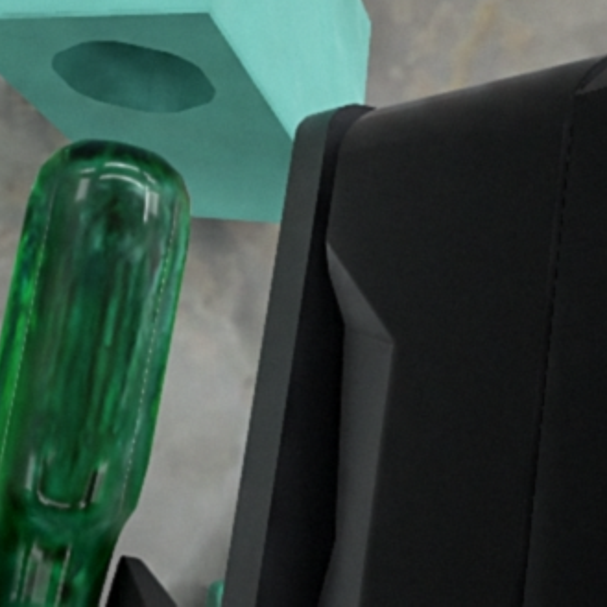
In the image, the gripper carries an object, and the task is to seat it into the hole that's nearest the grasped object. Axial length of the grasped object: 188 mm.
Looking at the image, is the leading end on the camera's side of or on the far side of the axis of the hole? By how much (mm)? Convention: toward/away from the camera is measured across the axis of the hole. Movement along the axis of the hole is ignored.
camera's side, 2 mm

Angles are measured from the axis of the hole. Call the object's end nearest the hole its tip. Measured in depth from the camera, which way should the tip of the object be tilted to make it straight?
Away from the camera

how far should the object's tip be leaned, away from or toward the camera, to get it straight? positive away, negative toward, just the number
+13°

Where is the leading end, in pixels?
[122, 143]

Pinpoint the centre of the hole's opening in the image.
[132, 78]

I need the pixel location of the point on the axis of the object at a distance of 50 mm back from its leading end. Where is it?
[54, 501]

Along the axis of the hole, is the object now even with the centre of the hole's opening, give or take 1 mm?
no

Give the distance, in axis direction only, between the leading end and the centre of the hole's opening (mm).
11 mm

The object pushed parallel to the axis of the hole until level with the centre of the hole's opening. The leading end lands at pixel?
[135, 75]

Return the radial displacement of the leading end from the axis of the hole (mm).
2 mm
